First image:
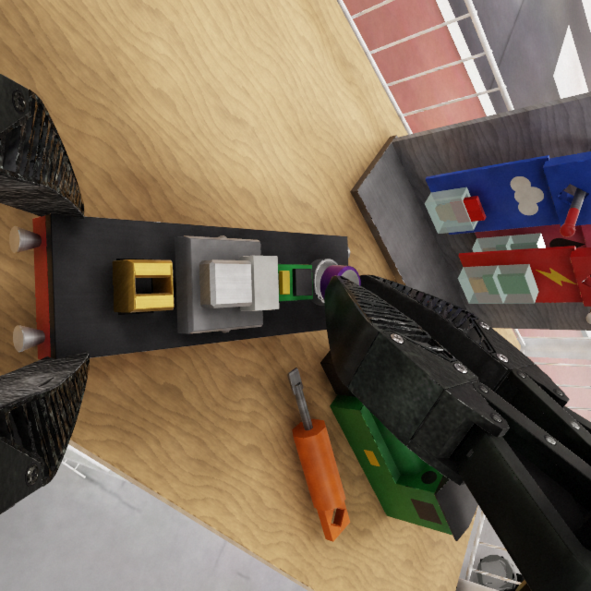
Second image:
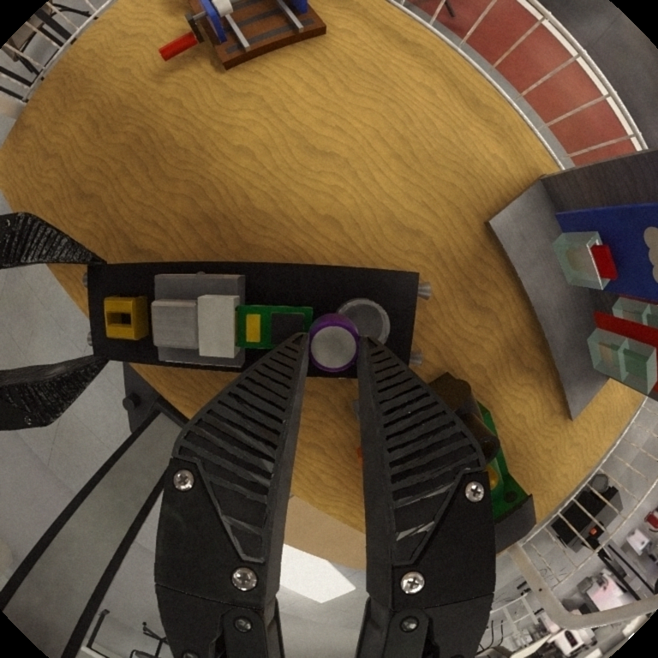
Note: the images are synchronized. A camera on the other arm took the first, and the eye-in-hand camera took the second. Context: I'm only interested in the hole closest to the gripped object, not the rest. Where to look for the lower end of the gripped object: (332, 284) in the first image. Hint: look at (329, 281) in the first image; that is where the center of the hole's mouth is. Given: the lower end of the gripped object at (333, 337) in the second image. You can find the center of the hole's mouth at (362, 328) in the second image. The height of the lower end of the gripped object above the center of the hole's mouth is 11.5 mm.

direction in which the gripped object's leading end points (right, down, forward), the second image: [0.01, -0.31, 0.95]
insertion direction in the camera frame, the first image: [-0.74, 0.01, 0.67]
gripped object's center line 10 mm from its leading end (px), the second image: (333, 347)
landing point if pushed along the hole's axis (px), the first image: (313, 285)
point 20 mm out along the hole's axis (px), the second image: (371, 341)
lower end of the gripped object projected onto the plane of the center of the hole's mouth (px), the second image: (331, 330)
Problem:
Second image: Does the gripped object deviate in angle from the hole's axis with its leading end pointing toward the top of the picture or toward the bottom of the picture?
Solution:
up
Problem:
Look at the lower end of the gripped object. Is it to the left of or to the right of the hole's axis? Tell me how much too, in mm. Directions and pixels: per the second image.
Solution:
left, 12.2 mm
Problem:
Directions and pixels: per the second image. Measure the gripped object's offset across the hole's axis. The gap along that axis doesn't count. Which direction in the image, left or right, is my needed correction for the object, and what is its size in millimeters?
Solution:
Right, 12.2 mm
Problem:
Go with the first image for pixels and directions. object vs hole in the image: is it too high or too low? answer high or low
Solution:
low
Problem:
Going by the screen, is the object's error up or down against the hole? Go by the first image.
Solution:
The error is down on the screen.
